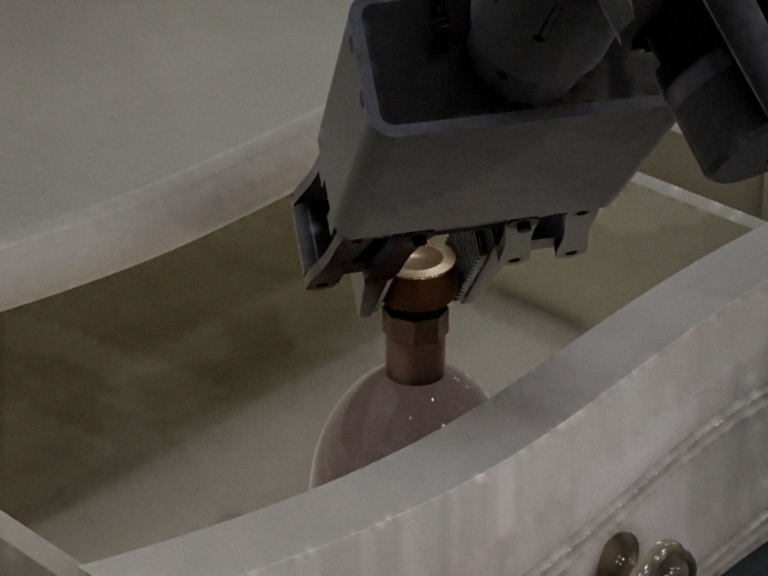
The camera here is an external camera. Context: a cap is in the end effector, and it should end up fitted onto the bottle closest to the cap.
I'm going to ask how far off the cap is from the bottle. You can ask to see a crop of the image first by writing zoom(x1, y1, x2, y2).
zoom(340, 260, 460, 380)
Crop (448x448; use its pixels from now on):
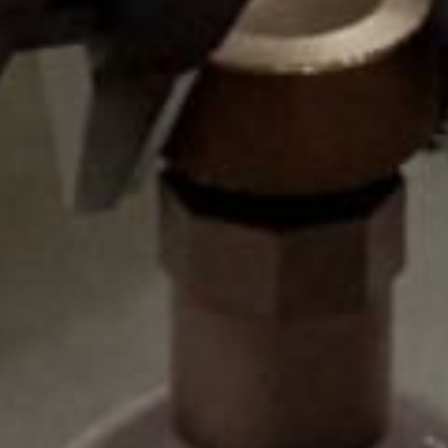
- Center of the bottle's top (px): [281, 175]
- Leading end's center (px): [287, 120]
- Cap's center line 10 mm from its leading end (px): [287, 31]
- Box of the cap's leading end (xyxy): [138, 46, 437, 197]
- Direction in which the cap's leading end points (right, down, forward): [0.01, 0.86, 0.50]
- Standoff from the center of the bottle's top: 3 mm
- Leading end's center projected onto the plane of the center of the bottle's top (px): [287, 151]
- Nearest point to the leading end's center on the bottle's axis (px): [281, 144]
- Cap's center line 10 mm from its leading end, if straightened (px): [288, 28]
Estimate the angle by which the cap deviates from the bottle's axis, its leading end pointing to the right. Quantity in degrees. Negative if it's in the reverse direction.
0.6
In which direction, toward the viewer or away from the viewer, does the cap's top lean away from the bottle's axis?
Toward
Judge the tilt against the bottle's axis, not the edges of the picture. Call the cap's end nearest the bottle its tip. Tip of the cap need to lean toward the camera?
Yes
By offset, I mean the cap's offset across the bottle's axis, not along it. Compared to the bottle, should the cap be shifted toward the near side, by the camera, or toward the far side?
Toward the near side, 5 mm.
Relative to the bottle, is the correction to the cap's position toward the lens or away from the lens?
Toward the lens
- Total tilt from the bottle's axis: 3.4°
